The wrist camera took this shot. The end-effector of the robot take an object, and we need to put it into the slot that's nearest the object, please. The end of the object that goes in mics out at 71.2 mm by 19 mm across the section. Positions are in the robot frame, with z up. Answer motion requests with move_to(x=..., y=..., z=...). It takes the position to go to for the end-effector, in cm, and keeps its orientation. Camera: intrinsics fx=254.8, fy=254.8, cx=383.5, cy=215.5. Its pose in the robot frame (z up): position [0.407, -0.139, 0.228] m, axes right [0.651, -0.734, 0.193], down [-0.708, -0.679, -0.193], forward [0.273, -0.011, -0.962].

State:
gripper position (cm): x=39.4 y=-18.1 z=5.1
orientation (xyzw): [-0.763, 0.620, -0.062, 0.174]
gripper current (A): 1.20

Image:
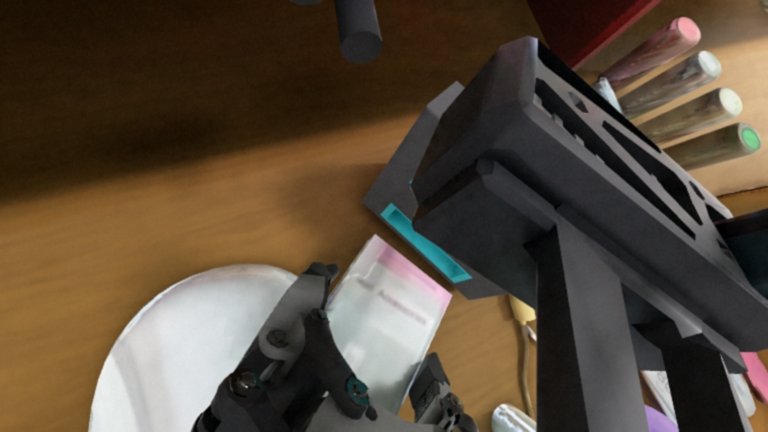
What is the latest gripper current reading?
1.20 A
